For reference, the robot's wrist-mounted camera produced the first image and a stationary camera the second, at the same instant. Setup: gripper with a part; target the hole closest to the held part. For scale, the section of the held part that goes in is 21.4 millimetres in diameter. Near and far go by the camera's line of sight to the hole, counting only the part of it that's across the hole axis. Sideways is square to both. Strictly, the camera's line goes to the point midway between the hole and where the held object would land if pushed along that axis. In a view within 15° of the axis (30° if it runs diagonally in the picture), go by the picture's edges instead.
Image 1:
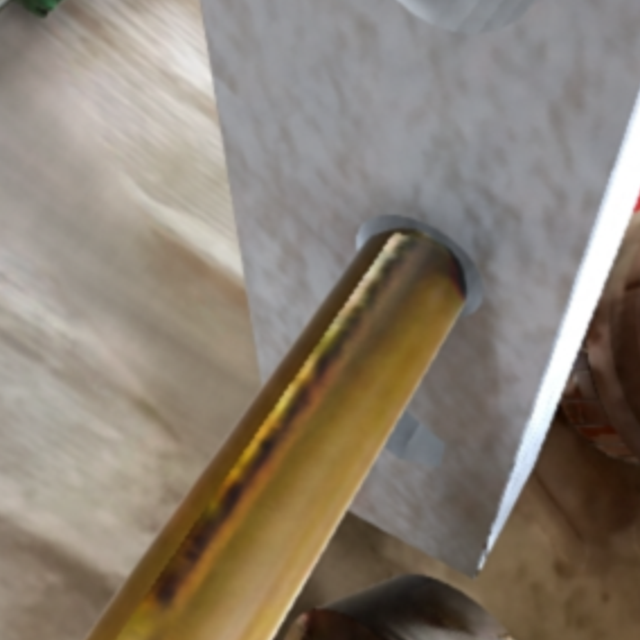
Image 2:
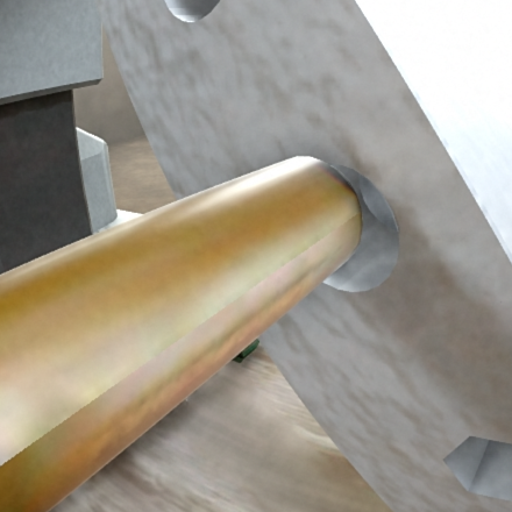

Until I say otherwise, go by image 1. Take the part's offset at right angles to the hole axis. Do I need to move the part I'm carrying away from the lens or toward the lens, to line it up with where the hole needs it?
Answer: I need to move it away from the lens.
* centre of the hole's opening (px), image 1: (417, 268)
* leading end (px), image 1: (421, 263)
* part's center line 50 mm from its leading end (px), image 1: (270, 487)
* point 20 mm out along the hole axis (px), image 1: (364, 347)
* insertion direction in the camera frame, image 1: [0.53, -0.72, 0.44]
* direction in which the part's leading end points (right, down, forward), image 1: [0.53, -0.72, 0.44]
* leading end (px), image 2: (320, 208)
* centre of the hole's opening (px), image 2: (336, 230)
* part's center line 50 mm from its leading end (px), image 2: (70, 353)
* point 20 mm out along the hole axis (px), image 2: (266, 275)
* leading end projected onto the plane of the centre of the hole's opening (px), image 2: (327, 204)
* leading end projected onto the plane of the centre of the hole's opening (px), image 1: (427, 254)
